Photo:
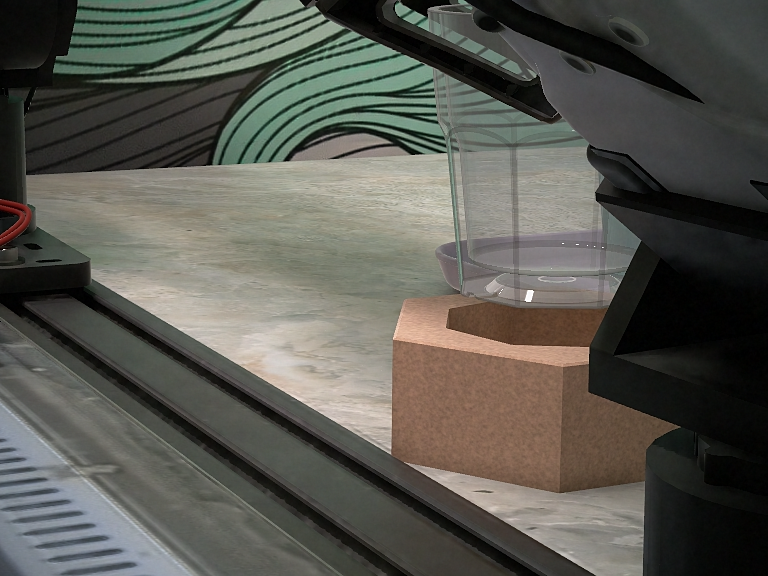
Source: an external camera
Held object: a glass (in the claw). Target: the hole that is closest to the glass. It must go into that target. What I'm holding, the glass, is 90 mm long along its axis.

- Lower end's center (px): (556, 290)
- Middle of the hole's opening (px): (559, 321)
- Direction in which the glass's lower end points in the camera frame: [0.00, 0.98, 0.20]
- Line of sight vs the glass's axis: 78.5°
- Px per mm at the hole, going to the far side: 0.7
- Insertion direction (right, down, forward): [-0.01, 0.98, 0.20]
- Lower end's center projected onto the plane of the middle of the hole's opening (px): (556, 298)
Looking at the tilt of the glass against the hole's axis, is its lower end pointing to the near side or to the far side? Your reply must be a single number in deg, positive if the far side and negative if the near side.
0.1
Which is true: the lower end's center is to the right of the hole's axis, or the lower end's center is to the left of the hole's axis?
Left
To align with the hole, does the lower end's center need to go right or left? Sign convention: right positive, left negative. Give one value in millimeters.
1.1
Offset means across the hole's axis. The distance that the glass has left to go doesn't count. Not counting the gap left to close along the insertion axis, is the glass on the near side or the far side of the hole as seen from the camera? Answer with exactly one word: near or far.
far
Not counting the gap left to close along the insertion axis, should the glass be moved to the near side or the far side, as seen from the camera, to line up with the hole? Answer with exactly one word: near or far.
near
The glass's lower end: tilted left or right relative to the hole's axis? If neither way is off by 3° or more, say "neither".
neither
